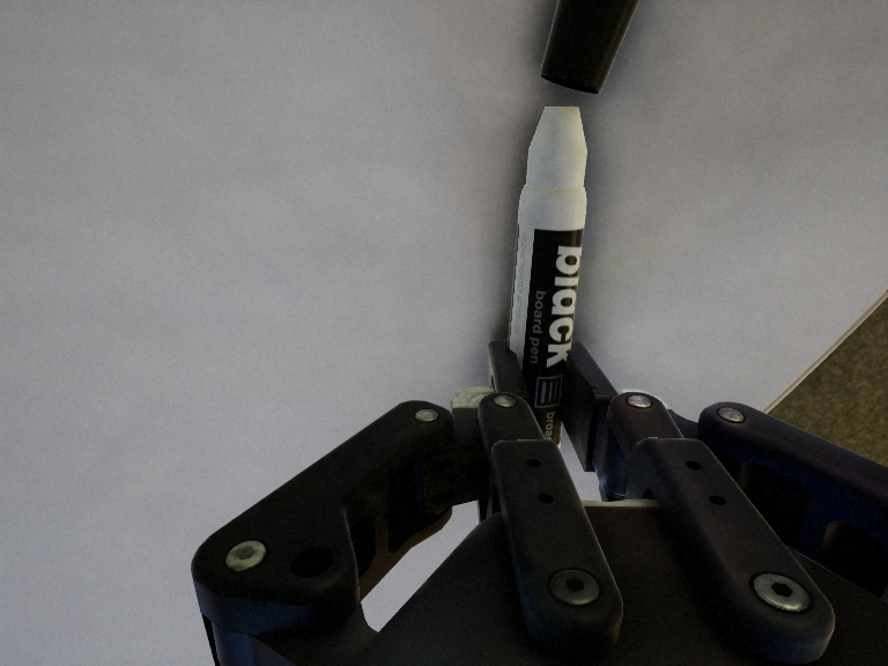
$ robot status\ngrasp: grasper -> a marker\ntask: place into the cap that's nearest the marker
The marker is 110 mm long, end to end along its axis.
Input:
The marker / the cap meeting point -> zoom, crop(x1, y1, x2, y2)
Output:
crop(420, 40, 710, 330)
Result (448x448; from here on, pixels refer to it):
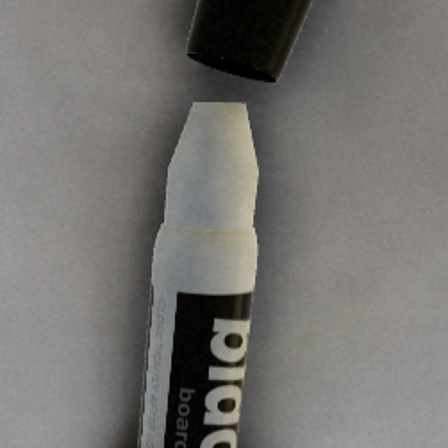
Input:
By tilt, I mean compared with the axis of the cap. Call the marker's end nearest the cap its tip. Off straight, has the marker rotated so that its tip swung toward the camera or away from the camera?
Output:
Toward the camera
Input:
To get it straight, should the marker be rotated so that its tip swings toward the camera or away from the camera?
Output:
Away from the camera
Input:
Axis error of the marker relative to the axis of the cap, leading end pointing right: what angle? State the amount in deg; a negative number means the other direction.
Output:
-14
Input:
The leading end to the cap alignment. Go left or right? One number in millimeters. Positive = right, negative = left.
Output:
0
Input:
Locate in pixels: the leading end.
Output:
[219, 103]
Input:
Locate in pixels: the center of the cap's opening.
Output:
[232, 66]
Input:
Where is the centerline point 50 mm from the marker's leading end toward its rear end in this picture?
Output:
[190, 405]
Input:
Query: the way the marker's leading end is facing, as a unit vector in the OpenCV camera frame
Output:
[0.03, -0.93, -0.36]
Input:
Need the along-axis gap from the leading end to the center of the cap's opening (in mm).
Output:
6 mm
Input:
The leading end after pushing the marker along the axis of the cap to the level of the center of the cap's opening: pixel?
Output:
[231, 66]
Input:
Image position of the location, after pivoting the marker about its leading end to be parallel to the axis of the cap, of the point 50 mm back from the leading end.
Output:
[121, 396]
